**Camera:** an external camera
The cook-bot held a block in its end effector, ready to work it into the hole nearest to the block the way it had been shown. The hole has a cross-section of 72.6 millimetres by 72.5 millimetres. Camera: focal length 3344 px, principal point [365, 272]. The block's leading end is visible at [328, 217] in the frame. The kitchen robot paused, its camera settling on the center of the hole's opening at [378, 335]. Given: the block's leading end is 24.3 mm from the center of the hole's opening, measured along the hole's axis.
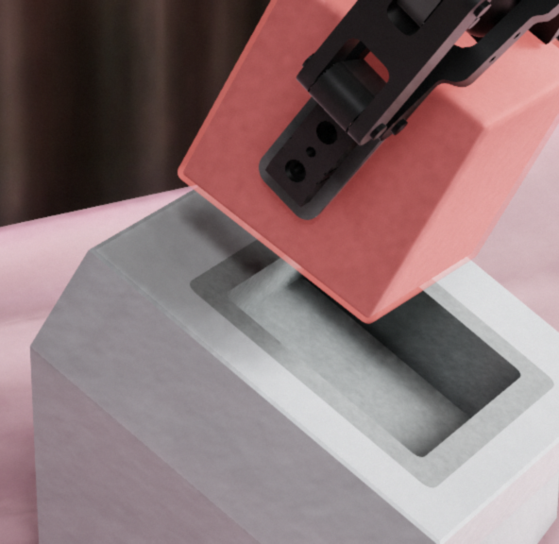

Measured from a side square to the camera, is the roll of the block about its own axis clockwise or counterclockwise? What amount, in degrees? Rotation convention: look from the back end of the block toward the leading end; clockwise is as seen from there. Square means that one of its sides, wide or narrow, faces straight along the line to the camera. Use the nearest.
16° clockwise

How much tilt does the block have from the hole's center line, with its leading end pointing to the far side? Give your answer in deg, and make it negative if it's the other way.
-1

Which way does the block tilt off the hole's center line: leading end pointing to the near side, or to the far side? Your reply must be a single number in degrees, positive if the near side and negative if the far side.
+1

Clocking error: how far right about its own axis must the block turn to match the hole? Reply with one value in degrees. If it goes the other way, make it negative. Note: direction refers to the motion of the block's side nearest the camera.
+2

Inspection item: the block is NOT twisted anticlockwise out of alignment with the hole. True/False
True

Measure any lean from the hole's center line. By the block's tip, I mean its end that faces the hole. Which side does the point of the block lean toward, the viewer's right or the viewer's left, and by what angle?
The viewer's right, 3°

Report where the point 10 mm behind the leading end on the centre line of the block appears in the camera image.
[344, 190]

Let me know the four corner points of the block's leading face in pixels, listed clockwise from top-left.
[172, 174], [292, 116], [477, 258], [367, 327]

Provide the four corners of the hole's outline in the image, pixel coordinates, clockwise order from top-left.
[223, 294], [338, 220], [525, 374], [420, 459]

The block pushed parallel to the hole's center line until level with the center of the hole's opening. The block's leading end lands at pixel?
[288, 279]

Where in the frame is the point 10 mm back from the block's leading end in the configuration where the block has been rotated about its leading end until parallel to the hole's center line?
[345, 192]
